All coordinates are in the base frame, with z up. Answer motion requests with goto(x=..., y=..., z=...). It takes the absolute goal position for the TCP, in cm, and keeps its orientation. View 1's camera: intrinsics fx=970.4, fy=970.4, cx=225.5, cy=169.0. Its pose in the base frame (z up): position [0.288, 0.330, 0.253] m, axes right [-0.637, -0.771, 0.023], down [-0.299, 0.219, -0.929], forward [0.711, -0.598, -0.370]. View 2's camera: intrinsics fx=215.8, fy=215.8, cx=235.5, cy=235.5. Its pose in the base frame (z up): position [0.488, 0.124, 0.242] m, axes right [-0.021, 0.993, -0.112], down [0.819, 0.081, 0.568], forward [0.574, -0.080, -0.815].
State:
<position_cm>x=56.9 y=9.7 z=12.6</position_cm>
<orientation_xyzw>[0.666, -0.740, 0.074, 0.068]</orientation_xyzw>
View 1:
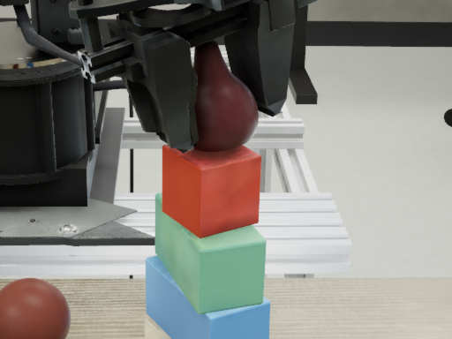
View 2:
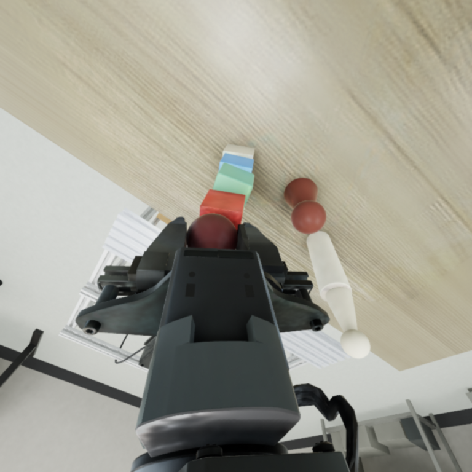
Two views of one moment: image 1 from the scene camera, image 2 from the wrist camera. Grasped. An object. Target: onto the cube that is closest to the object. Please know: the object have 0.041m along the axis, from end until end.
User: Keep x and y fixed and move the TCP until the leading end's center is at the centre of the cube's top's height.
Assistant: goto(x=56.9, y=9.7, z=12.1)
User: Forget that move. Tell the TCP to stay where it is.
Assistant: goto(x=56.9, y=9.7, z=12.6)
